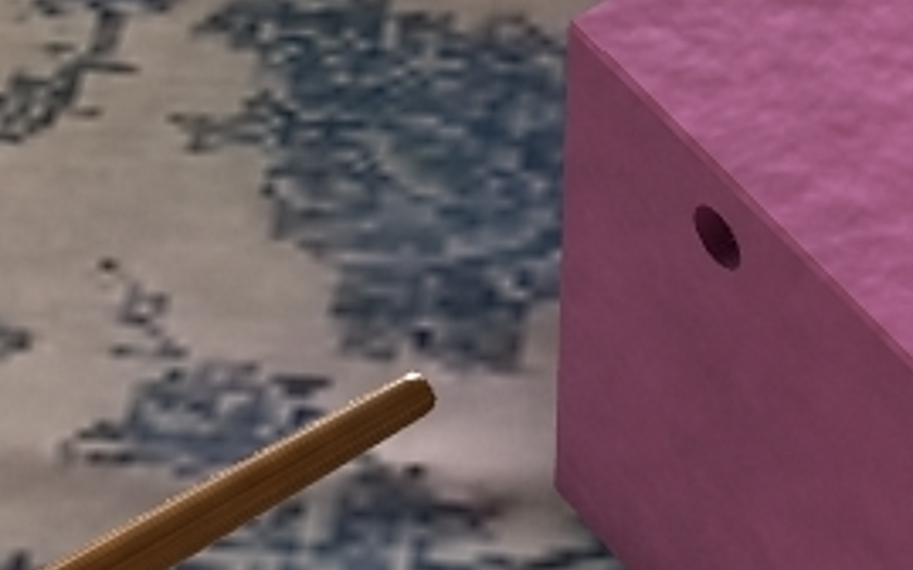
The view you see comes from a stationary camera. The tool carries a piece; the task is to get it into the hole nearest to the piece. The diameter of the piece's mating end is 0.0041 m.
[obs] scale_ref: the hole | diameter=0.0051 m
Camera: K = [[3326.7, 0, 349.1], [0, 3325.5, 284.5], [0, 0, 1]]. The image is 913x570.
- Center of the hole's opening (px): (717, 237)
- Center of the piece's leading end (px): (428, 387)
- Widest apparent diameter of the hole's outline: 74 px
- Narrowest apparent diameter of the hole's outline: 31 px
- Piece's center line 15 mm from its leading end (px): (232, 499)
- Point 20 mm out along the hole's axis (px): (484, 376)
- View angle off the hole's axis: 65°
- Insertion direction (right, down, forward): [0.82, -0.47, 0.32]
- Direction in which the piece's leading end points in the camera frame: [0.86, -0.48, 0.19]
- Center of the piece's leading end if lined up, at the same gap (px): (426, 411)
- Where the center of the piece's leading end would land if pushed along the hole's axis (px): (721, 213)

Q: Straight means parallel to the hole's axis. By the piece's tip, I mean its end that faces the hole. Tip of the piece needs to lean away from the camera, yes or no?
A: Yes

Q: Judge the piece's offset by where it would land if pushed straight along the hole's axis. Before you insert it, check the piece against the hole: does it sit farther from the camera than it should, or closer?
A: Closer

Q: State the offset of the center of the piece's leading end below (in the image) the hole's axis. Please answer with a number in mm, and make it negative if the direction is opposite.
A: -1

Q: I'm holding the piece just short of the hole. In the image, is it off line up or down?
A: up
